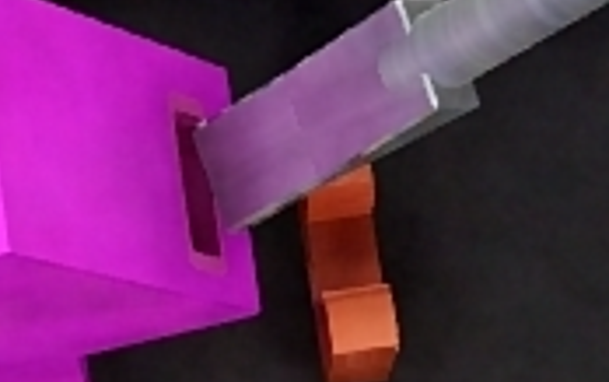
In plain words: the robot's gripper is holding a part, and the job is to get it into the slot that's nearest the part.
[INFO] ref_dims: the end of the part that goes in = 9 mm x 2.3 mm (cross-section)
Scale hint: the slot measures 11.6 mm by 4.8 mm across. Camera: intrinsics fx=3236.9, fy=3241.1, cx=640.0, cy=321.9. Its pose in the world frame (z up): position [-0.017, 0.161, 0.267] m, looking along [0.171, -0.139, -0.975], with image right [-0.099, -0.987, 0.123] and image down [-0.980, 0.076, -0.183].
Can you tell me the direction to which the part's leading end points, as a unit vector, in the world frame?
[-0.17, 0.65, -0.74]

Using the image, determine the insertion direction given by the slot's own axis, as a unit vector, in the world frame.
[-0.06, 0.88, -0.47]

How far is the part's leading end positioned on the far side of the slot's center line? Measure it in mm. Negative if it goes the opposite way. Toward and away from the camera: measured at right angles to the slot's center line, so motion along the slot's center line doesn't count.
-0.3

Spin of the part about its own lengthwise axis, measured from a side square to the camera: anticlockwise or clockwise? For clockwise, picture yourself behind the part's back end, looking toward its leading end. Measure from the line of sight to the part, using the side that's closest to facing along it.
Clockwise

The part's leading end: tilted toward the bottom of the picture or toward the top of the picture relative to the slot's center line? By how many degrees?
11.8° down

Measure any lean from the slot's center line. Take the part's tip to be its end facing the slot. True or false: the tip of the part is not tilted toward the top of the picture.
True

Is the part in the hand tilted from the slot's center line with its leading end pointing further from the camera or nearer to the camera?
Further

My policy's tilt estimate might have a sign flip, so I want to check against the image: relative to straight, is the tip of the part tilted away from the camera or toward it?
The tip is tilted away from the camera.

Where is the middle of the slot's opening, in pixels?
(197, 183)

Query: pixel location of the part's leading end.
(214, 182)

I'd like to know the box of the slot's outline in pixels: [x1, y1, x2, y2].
[172, 108, 221, 258]

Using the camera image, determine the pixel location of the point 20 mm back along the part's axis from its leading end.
(385, 82)

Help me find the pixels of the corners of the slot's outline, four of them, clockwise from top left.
(172, 108), (201, 118), (221, 258), (192, 251)

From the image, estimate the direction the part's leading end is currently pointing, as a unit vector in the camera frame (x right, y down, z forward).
[-0.72, 0.35, 0.60]

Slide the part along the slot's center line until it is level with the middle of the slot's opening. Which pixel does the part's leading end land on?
(196, 186)
